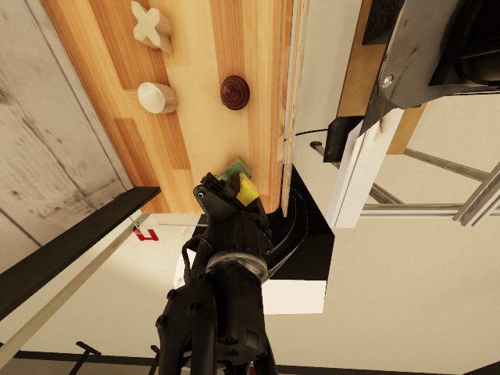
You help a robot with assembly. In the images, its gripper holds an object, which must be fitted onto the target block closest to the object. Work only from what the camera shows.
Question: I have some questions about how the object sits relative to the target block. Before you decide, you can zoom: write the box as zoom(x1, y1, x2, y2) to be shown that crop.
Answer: zoom(160, 100, 310, 250)
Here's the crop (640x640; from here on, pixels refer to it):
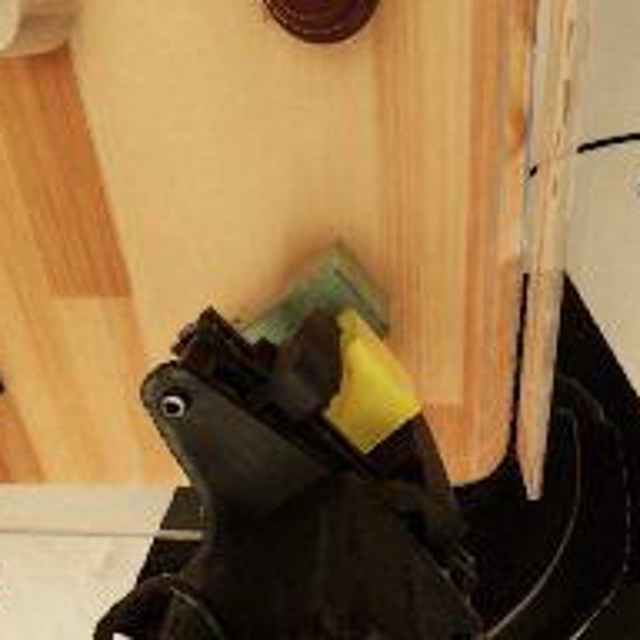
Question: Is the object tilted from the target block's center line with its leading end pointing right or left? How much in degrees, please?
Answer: Left, 9°
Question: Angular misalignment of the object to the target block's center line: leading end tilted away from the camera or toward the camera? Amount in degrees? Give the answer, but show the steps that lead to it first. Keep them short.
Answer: Leading end at x=344, y=366
20 mm back along its center line: x=350, y=392
If it were straight, that would be at x=337, y=400
The difference has a component of 9.6 px toward the camera
At about 2.89 px/mm, that's 9.6 / 2.89 = 3.3 mm
Its rear end leans asin(3.3 / 20) = 9° that way, so its leading end points away from the camera
Final answer: Away, 9°
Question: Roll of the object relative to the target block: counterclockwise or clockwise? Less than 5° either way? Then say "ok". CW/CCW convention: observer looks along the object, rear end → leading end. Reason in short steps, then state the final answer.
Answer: Across its leading end, its midline runs from x=309, y=394 to x=379, y=339
Matched to the target block, that would run from x=309, y=394 to x=379, y=338
So it's rolled about 1° clockwise
Final answer: ok
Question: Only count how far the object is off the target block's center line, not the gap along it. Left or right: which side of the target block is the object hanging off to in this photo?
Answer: right
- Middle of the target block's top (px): x=289, y=352
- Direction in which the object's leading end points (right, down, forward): [-0.15, -0.39, 0.91]
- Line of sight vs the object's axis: 23°
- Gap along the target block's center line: 3.6 mm
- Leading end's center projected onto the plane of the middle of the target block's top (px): x=345, y=361
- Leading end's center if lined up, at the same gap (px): x=287, y=357
